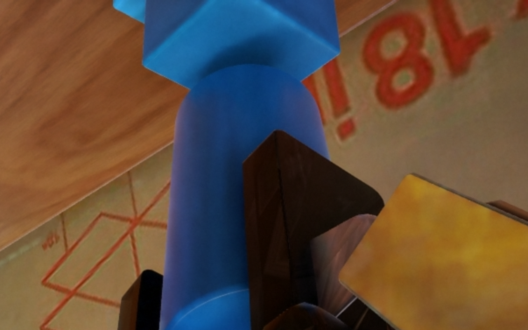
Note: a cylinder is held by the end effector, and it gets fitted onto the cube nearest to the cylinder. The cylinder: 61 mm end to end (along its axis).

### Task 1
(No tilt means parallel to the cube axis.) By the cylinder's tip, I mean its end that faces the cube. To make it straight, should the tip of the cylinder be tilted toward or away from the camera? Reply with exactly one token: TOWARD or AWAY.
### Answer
TOWARD
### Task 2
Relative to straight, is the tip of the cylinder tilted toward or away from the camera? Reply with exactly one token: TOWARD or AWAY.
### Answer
AWAY
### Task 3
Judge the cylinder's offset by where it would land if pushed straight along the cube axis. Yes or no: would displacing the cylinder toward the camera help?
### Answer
Yes
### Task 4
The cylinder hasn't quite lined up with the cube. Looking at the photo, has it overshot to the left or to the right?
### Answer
It has overshot to the right.
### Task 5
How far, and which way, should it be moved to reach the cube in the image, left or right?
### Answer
0.9 mm left
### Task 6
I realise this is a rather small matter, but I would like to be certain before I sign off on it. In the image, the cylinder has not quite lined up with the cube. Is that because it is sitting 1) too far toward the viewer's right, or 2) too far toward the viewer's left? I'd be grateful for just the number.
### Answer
1
